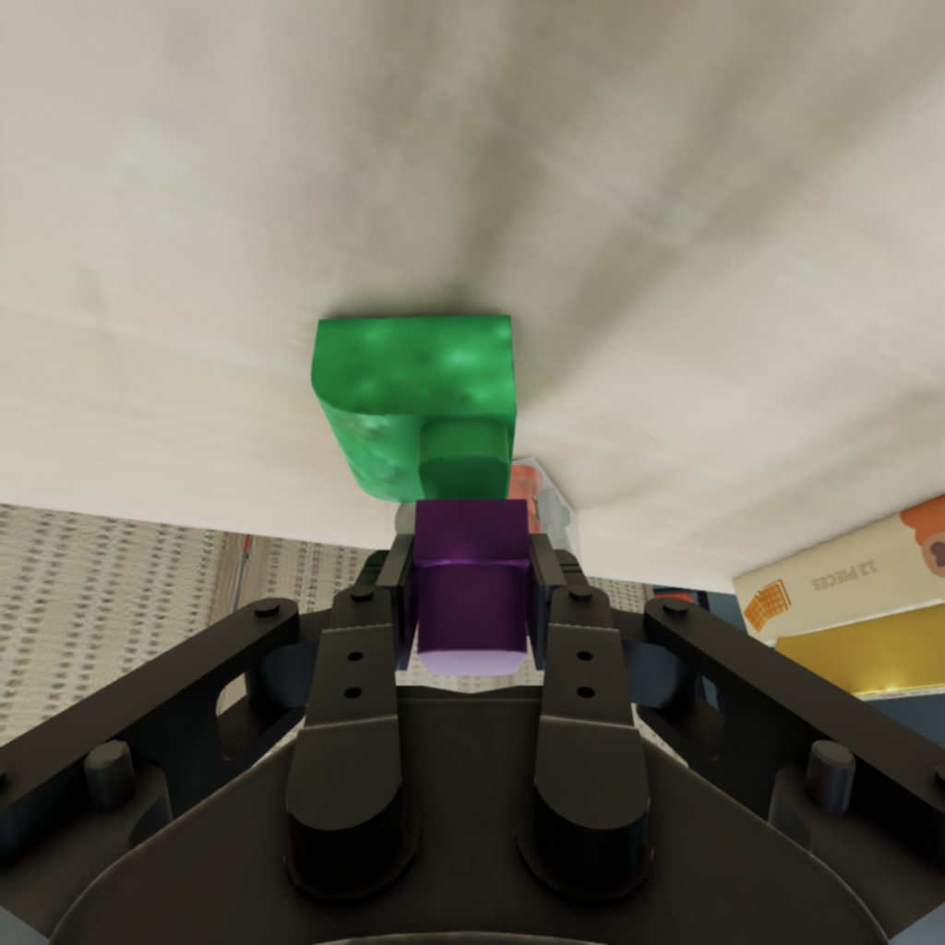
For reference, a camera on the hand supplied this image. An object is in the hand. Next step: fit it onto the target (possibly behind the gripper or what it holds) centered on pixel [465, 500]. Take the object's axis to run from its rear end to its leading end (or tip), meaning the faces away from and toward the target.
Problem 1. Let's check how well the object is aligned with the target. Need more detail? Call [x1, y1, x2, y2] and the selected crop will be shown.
[260, 380, 590, 710]
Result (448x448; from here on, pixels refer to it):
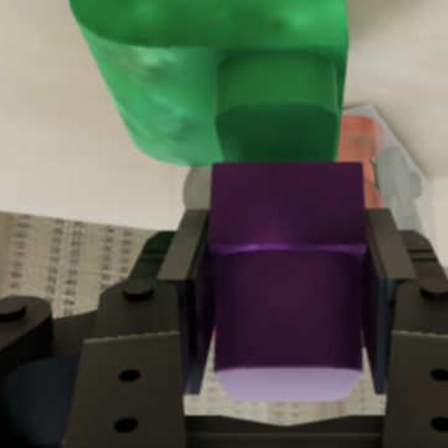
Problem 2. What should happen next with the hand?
Shift the object 2 mm left and 3 mm towards the camera. Then push it straight on.
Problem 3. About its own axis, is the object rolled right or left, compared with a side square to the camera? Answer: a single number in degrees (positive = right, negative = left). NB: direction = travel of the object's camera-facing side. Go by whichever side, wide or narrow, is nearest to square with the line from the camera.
0
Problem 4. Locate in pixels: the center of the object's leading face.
(287, 214)
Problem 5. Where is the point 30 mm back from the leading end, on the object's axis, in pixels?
(288, 343)
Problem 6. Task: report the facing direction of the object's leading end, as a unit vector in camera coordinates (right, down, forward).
[-0.01, -0.89, 0.45]
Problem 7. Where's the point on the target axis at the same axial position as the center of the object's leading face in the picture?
(279, 210)
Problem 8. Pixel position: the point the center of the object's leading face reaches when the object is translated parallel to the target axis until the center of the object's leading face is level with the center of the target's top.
(286, 168)
